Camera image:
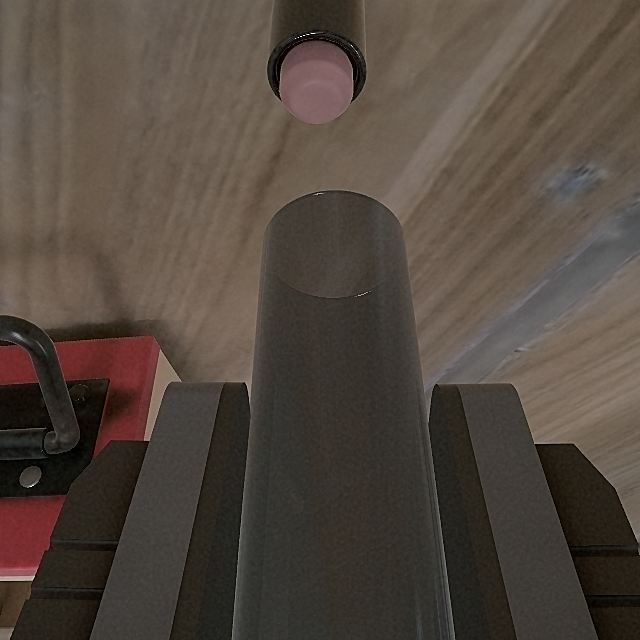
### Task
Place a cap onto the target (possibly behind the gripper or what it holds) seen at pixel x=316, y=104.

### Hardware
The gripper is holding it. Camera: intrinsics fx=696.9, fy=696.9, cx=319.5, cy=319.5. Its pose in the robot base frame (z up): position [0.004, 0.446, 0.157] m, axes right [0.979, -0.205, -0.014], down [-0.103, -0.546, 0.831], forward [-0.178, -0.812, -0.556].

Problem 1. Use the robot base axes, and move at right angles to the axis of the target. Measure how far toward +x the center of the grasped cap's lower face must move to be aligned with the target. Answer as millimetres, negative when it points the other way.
-2.9
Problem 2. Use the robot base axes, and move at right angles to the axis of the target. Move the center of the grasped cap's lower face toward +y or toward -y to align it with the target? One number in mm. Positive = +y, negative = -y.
0.0
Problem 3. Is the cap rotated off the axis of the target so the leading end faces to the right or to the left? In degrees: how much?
1° left
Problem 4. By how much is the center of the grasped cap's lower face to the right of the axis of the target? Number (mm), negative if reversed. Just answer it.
2.8
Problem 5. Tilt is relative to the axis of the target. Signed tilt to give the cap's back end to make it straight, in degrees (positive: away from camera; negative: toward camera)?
+10°
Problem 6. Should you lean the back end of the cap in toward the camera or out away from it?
away
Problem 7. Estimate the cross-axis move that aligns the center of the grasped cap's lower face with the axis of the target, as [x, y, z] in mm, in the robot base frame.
[-2.9, 0.0, 0.0]
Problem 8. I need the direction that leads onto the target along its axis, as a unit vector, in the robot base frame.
[0.00, 0.00, -1.00]
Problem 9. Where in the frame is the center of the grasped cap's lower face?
(333, 248)
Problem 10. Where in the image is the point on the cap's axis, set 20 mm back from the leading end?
(336, 366)
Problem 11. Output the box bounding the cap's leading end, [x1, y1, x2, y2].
[262, 189, 405, 298]
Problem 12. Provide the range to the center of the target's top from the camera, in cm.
11.3 cm
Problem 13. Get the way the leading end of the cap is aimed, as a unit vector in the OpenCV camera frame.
[0.00, -0.73, 0.69]
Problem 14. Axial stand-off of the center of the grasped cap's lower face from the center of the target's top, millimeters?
29.3 mm
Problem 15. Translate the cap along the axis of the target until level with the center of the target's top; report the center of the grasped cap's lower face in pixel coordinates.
(334, 100)
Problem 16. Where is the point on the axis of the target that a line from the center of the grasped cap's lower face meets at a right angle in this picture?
(312, 251)
